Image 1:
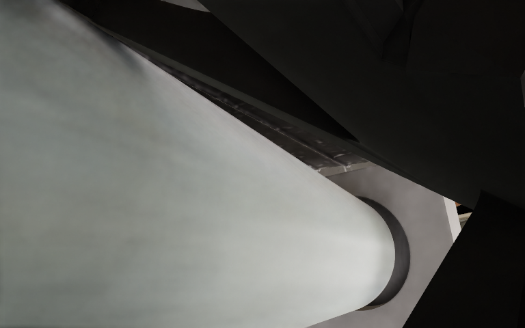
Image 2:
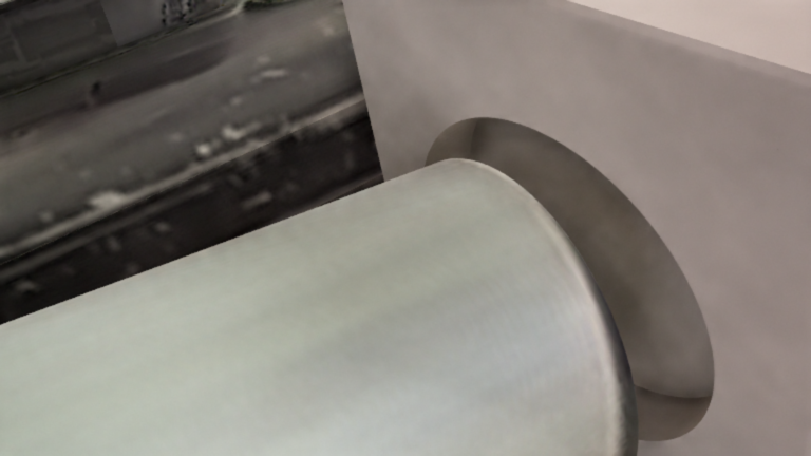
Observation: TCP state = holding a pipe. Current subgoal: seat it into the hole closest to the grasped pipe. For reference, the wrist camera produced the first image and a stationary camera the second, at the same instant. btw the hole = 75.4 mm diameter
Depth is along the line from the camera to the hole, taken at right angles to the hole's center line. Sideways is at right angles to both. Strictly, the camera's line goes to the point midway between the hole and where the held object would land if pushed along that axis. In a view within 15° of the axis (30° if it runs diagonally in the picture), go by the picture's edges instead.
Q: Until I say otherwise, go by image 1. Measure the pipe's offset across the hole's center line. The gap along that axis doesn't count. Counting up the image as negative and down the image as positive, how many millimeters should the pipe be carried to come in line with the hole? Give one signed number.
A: +3 mm

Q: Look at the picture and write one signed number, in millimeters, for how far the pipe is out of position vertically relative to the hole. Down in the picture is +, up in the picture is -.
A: -3 mm

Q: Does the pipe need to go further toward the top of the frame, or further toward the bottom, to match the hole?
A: Further toward the bottom

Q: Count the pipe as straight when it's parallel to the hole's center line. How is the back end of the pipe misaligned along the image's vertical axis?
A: Tilted up

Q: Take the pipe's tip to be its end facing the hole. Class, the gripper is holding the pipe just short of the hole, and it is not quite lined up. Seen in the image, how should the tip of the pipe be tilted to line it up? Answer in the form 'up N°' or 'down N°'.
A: up 6°

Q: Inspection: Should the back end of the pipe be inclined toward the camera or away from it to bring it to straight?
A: The back end should be inclined 10° away from the camera.

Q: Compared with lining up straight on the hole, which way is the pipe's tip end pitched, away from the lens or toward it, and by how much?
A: Away from the lens, 10°

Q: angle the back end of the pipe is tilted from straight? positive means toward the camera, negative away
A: +10°

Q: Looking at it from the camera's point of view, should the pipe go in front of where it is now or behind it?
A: front

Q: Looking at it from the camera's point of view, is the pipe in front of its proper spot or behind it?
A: behind
